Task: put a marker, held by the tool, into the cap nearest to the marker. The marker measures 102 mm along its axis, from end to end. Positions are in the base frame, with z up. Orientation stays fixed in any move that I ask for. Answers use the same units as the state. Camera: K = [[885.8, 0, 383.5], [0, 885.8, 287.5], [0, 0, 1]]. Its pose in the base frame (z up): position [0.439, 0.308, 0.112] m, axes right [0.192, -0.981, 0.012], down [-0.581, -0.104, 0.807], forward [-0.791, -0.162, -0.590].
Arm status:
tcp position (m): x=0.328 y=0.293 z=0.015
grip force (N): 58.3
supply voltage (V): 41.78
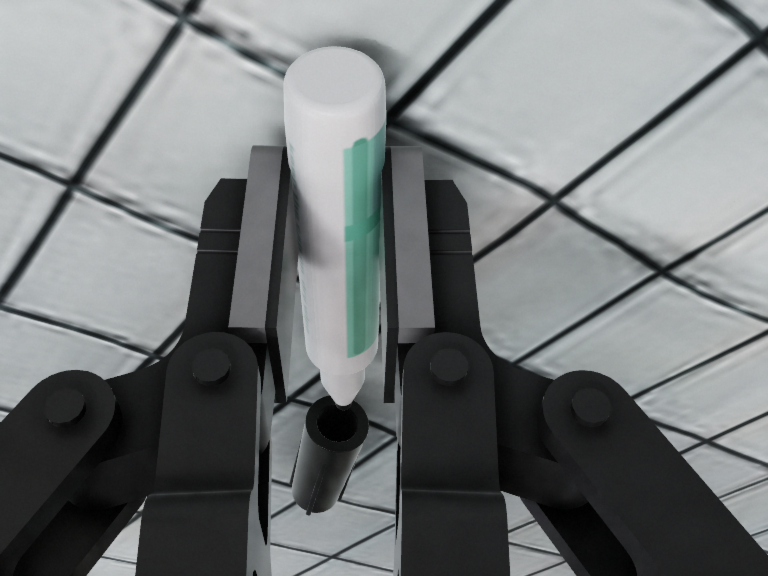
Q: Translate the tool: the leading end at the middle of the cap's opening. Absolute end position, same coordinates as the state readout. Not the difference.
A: x=0.318 y=0.293 z=0.015
